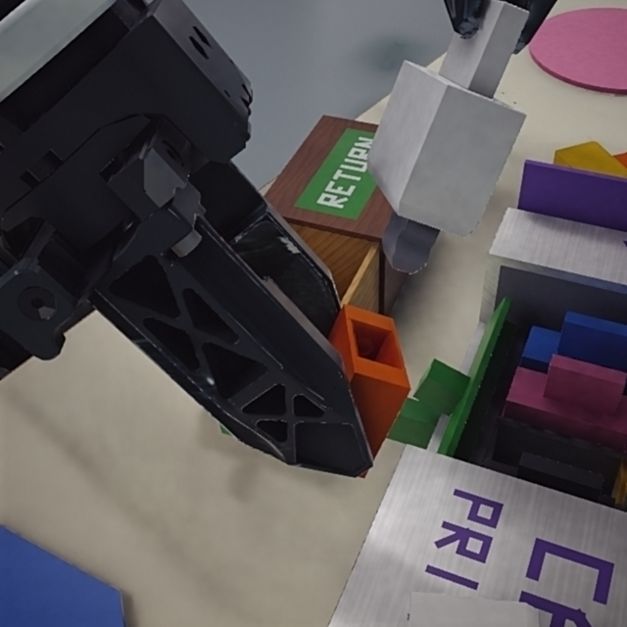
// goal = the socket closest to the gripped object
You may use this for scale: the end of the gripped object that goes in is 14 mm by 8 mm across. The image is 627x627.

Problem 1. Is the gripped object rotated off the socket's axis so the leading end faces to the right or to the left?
right
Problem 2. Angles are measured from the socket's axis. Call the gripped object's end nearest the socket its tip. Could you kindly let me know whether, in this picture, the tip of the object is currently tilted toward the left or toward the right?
The tip is tilted toward the right.
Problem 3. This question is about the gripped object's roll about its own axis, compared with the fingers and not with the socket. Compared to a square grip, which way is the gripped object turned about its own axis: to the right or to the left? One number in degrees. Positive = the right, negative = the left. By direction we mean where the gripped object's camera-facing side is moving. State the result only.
0
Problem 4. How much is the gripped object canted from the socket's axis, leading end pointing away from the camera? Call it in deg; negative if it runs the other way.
-6
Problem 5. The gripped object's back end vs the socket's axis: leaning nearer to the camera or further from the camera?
further
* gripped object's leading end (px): (397, 263)
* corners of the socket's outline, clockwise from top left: (352, 321), (389, 333), (399, 368), (358, 355)
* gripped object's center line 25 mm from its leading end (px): (440, 160)
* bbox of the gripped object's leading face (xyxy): [380, 250, 416, 277]
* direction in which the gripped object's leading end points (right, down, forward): [-0.34, 0.88, 0.33]
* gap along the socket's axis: 21.5 mm
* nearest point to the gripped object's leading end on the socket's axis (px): (412, 268)
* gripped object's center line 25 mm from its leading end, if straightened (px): (445, 165)
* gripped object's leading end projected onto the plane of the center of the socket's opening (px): (360, 339)
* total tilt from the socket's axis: 7 deg
